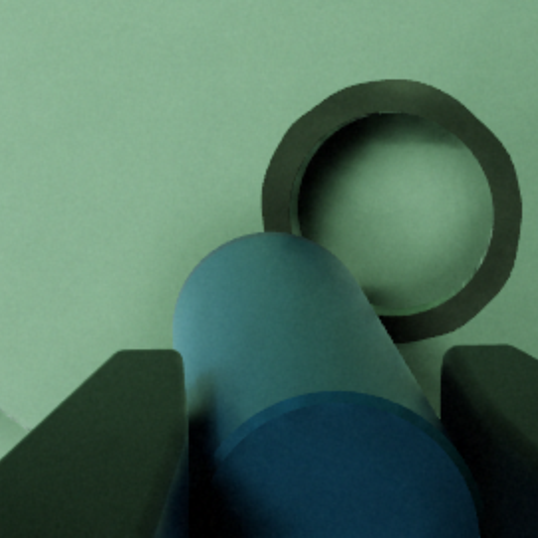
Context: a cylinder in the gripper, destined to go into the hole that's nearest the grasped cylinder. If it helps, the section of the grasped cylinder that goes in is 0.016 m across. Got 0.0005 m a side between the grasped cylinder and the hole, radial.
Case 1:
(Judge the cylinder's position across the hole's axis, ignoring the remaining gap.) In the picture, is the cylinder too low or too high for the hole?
It's too low in the picture.

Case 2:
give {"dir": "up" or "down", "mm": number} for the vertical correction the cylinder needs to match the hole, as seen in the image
{"dir": "up", "mm": 9.1}

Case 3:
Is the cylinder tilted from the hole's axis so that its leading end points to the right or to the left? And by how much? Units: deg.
10 degrees left

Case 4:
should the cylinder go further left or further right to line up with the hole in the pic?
further right

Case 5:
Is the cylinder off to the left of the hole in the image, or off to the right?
It's off to the left.

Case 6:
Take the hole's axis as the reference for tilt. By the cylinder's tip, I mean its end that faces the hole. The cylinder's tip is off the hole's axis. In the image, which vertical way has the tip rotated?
Up

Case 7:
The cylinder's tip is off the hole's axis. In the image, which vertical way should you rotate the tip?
Down
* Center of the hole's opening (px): [389, 213]
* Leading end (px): [270, 328]
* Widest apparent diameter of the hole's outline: 209 px
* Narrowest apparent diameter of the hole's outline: 201 px
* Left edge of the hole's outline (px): [287, 212]
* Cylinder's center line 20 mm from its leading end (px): [290, 392]
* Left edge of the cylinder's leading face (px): [172, 330]
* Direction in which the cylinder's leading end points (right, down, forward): [0.01, -0.01, 1.00]
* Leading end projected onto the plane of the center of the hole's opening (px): [278, 321]
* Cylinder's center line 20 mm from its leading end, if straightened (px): [238, 359]
